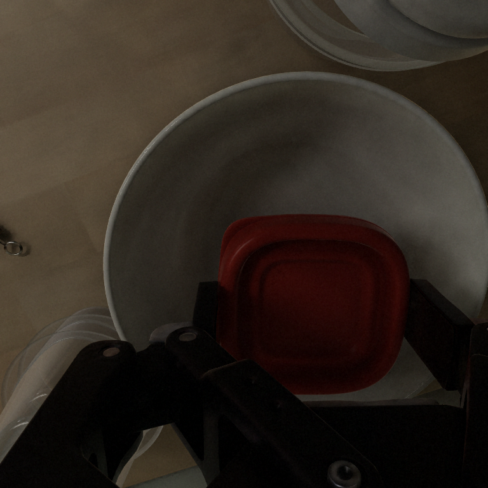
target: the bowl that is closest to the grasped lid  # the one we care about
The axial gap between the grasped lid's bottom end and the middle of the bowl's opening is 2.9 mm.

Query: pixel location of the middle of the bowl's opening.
[298, 280]

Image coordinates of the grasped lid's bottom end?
[306, 299]

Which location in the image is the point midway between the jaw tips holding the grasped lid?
[307, 296]

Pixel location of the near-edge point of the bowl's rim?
[233, 93]

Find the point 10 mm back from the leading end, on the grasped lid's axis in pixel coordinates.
[310, 311]

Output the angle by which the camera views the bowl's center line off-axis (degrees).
23 degrees

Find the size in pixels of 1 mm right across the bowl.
2.7

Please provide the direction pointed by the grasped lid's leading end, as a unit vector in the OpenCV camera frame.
[-0.03, -0.31, 0.95]

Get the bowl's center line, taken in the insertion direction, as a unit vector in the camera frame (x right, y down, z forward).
[-0.01, -0.29, 0.96]

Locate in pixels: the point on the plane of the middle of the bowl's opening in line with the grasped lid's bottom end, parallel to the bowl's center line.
[305, 296]

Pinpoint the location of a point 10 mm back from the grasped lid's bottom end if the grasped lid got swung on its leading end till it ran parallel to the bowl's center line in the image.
[310, 311]

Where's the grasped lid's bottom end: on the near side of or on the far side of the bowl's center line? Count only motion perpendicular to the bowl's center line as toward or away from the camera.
Far side

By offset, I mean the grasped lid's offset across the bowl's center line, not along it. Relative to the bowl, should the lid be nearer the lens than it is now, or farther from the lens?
Nearer

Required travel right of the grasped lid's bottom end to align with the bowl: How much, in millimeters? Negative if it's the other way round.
-0.4
